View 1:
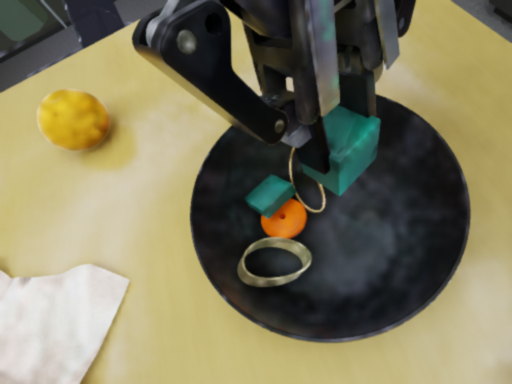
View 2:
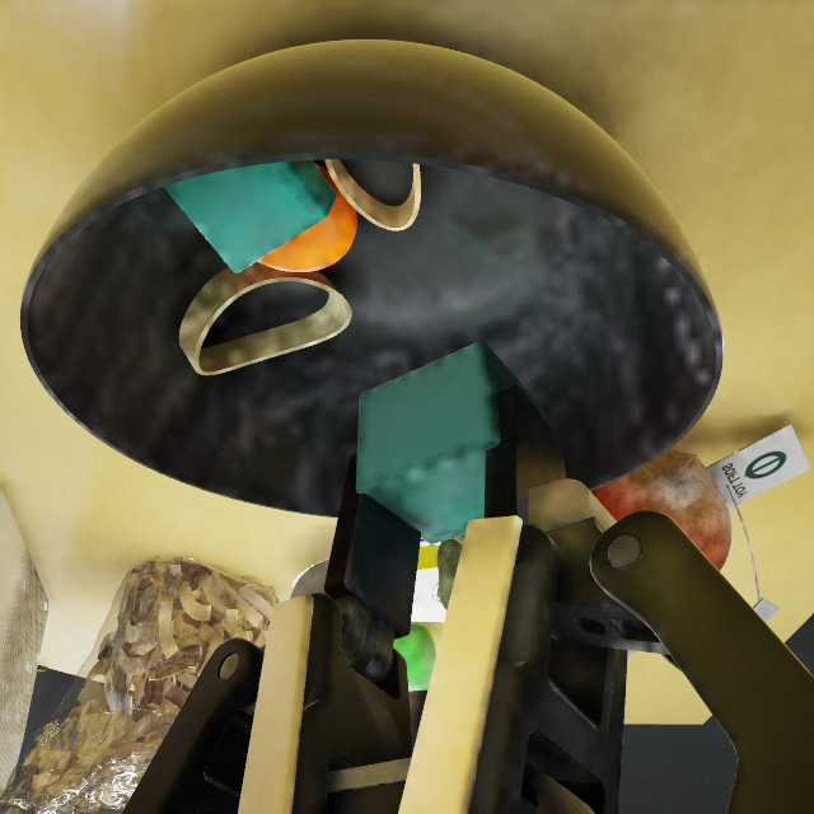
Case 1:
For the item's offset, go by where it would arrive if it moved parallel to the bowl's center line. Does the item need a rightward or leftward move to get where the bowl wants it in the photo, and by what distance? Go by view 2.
Leftward, 20 mm
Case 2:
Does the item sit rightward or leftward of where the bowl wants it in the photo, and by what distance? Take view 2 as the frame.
Rightward, 20 mm
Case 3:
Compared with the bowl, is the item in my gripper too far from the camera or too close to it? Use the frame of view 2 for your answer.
It's too close to the camera.
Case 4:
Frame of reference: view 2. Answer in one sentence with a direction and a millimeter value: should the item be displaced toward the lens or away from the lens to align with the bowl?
It should be displaced 12 mm away from the lens.
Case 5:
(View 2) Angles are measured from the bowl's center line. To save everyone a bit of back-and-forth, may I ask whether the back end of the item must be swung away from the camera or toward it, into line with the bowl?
Away
